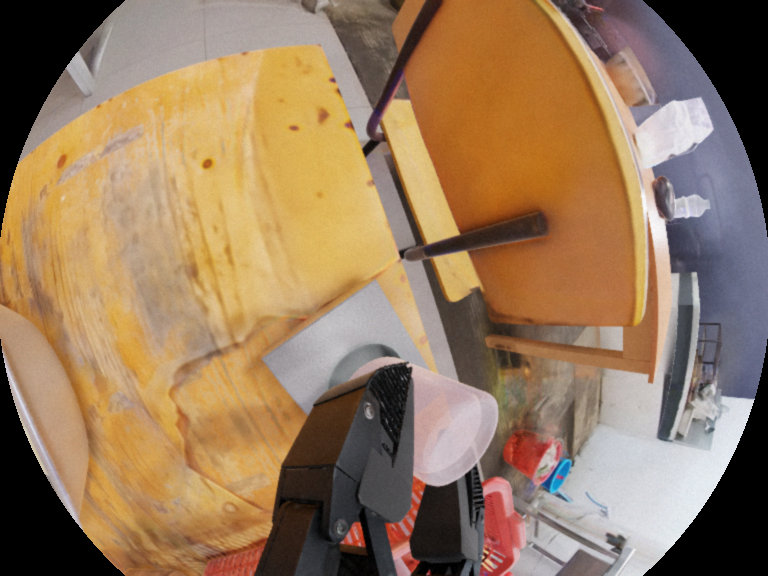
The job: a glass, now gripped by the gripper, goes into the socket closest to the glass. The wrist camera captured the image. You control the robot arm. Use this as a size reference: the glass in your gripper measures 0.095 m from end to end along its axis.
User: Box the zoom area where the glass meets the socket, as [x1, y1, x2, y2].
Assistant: [260, 260, 520, 520]
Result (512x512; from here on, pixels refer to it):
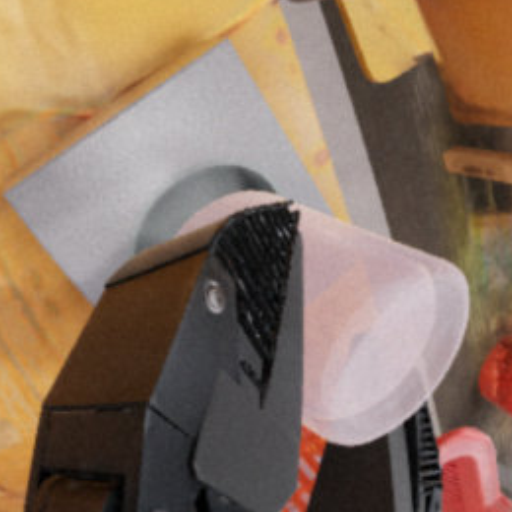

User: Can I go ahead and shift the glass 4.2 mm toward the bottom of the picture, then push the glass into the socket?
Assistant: Not yet. That move goes the wrong way. Swing the glass's tail end 4 deg to the left and 3 deg toward the bottom of the picture, pivoting on its leading end. Move the glass 4.2 mm toward the top of the picture. Then slide it straight in.

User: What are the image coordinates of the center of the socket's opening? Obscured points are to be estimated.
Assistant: (211, 237)

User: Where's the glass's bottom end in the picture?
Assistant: (233, 265)

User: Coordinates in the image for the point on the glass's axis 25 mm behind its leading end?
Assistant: (267, 285)

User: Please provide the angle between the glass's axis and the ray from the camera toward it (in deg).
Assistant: 32 deg

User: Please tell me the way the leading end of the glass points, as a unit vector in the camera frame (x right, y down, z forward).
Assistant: [-0.47, 0.07, 0.88]

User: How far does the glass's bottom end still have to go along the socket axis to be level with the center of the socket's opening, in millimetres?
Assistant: 24.1 mm

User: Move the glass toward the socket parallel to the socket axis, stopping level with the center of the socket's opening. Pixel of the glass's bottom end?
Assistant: (211, 246)

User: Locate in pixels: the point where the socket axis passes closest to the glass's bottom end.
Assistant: (234, 255)
